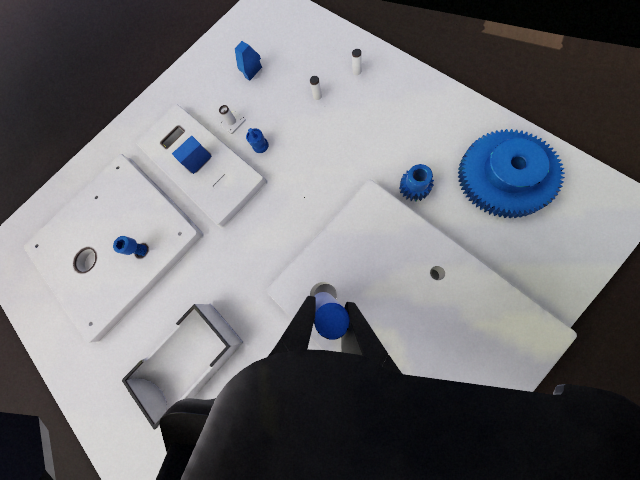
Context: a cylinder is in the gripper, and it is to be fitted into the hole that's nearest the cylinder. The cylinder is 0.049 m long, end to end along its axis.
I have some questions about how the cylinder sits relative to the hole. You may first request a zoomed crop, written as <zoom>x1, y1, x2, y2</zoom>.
<zoom>280, 250, 380, 350</zoom>
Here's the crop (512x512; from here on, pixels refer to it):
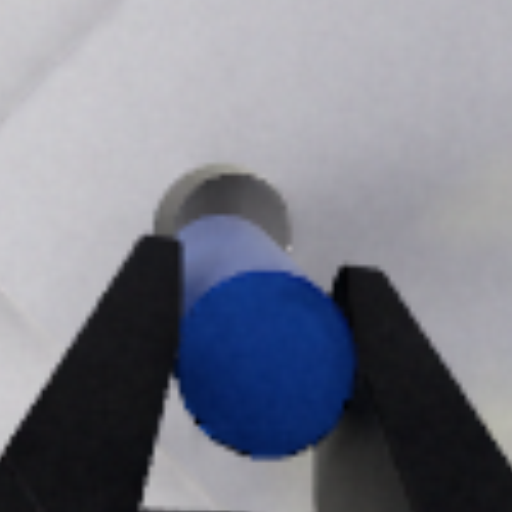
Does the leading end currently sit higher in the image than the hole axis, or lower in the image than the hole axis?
Lower
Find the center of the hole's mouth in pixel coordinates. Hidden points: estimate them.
[221, 231]
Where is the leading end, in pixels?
[222, 282]
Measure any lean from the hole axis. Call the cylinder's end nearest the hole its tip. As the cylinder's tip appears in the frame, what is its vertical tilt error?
Tip tilted up
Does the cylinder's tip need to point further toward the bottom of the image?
Yes
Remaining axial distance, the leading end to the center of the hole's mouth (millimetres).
Can't tell exactly when looking along the axis: about 3 to 22 mm. A look from the side would help.
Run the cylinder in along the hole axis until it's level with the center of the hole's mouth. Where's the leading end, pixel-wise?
[231, 284]
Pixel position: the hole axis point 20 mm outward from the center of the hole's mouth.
[197, 222]
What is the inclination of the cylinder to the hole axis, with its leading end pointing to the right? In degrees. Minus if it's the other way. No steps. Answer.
-12
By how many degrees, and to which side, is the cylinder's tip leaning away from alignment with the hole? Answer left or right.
12 degrees, left
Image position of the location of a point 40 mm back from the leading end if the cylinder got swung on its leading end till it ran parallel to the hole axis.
[162, 274]
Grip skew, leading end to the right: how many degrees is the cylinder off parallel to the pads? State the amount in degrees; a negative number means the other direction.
1
